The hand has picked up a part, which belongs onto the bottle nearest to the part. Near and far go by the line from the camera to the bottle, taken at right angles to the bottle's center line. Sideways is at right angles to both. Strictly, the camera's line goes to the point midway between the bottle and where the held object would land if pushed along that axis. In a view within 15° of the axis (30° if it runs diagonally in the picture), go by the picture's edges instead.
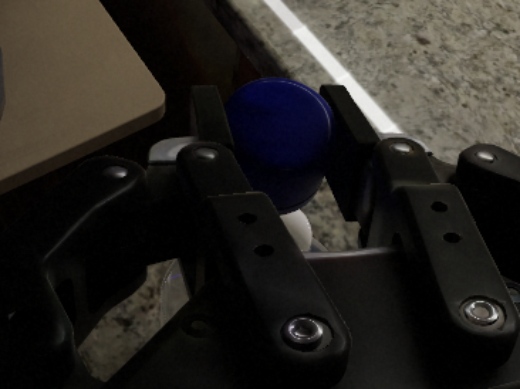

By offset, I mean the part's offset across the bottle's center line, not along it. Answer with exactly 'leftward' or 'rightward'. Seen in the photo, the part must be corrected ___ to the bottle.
rightward

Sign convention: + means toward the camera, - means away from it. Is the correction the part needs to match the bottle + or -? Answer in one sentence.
The correction is +.

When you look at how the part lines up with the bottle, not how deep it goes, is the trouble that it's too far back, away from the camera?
Yes

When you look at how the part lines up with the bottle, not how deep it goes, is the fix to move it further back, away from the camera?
No
